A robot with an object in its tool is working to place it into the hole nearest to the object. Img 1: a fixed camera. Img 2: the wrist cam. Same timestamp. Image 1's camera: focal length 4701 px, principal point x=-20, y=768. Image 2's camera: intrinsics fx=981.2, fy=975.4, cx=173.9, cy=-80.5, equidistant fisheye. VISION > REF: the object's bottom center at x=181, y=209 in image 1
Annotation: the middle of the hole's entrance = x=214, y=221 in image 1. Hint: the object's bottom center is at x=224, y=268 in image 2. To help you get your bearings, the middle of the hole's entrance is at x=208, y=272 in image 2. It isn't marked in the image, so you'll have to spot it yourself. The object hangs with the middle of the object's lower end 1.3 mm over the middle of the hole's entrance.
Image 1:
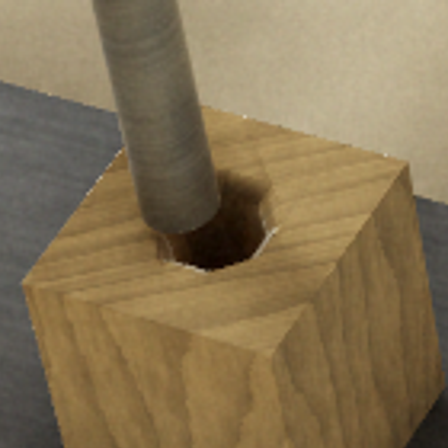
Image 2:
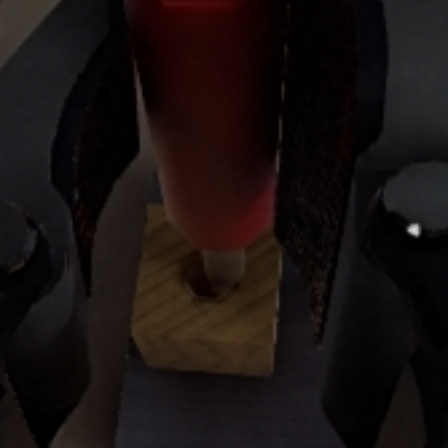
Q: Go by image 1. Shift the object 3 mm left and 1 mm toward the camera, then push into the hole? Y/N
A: No. That move goes the wrong way. Move the object 3 mm right and 1 mm toward the camera. Then guide it straight in.
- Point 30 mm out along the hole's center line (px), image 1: x=168, y=5
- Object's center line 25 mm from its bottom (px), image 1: x=140, y=25
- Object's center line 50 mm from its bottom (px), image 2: x=220, y=183
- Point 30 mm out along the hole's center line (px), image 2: x=200, y=224
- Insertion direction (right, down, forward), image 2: [0.08, 0.62, 0.78]
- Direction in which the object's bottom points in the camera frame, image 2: [0.06, 0.60, 0.80]
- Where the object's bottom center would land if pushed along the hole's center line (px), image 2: x=224, y=270
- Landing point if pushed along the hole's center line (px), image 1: x=183, y=218
